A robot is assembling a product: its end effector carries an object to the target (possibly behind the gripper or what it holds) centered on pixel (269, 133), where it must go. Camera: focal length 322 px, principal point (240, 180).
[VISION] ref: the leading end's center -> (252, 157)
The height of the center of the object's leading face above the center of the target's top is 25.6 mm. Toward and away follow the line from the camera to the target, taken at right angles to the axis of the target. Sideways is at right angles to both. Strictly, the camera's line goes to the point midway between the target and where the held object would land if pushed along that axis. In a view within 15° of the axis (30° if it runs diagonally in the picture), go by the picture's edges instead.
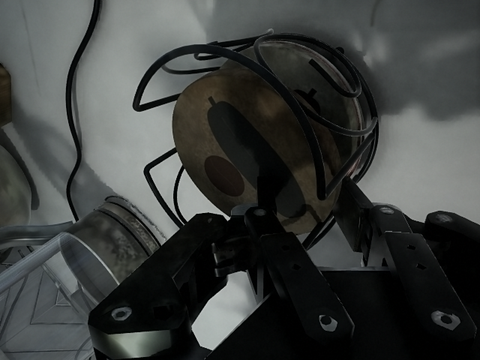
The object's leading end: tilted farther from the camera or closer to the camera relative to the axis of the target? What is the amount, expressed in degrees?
4 deg closer
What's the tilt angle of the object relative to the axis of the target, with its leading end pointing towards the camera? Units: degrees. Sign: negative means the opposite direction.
+4
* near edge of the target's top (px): (333, 84)
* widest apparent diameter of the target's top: 167 px
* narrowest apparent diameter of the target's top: 134 px
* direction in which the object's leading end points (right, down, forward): [0.54, -0.58, 0.61]
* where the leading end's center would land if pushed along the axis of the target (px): (276, 139)
